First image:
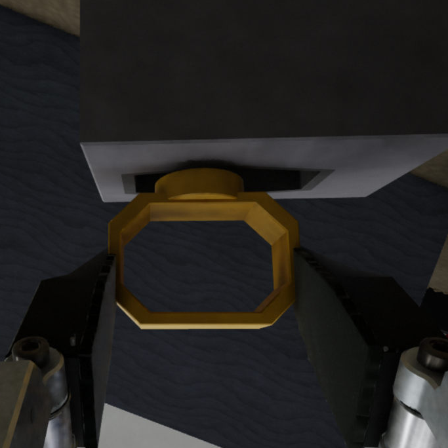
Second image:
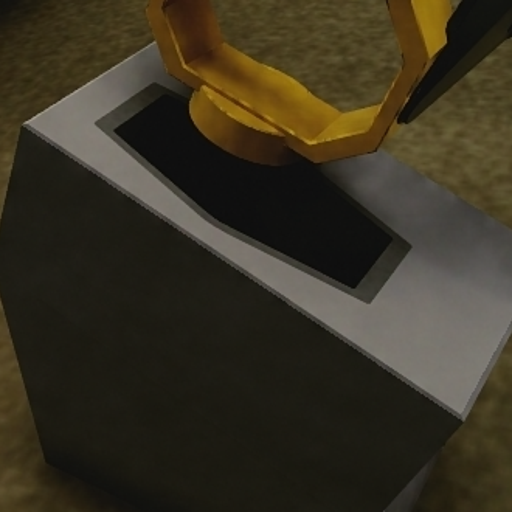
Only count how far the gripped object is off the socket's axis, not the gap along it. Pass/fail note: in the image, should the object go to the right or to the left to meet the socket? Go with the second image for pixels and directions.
To the right
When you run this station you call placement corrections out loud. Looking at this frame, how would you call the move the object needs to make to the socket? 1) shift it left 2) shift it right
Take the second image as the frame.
2
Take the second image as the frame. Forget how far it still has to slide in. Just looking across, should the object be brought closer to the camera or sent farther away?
closer
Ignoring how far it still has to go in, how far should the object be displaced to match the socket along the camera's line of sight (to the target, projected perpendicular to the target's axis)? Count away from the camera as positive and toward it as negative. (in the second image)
-11.7 mm
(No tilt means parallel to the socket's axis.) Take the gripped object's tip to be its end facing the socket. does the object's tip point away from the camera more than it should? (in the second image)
no
